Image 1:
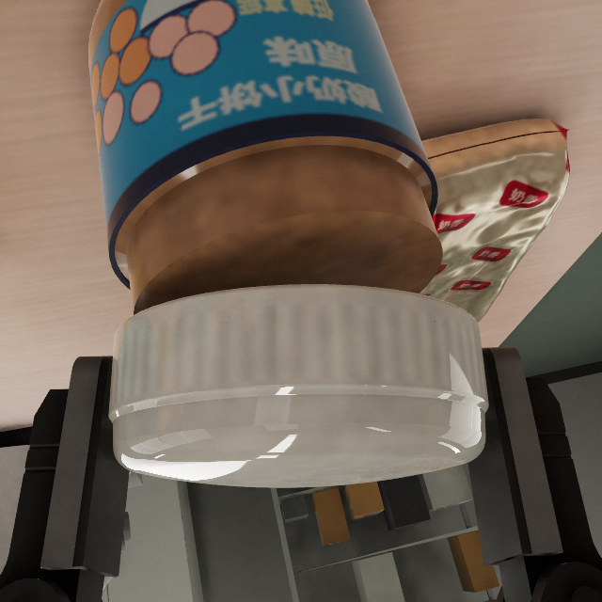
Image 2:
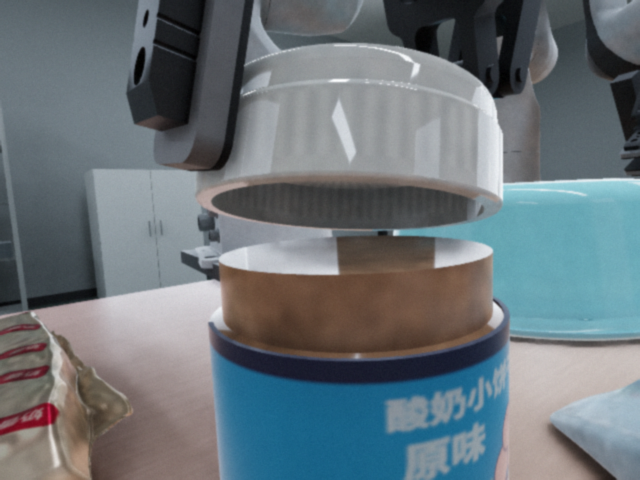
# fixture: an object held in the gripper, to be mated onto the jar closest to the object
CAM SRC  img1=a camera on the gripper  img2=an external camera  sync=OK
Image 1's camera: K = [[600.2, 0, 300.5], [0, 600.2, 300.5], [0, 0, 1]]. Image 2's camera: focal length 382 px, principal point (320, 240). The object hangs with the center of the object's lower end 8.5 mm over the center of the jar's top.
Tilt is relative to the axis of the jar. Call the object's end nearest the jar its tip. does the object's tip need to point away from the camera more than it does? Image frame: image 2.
yes
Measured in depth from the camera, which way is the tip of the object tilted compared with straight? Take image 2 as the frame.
Toward the camera
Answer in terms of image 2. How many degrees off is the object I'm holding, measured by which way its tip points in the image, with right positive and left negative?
-4°
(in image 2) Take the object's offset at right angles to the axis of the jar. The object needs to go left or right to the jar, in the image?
Right
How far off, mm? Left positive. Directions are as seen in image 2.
1.4 mm
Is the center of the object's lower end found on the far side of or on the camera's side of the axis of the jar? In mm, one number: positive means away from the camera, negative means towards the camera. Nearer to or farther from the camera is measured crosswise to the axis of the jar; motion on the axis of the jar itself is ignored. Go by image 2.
2.6
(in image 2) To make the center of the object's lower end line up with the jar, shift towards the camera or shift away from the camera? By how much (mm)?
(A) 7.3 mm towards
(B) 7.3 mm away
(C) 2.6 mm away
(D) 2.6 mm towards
D
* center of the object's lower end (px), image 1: (297, 342)
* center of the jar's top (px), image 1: (292, 298)
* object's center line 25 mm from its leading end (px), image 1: (300, 472)
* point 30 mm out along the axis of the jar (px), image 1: (327, 445)
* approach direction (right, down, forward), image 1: [-0.22, -0.89, 0.39]
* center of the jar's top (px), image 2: (351, 248)
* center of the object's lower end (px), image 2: (344, 213)
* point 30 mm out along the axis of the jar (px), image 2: (347, 120)
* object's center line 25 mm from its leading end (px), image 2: (347, 114)
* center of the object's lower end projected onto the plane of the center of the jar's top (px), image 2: (345, 247)
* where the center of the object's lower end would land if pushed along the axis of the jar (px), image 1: (288, 305)
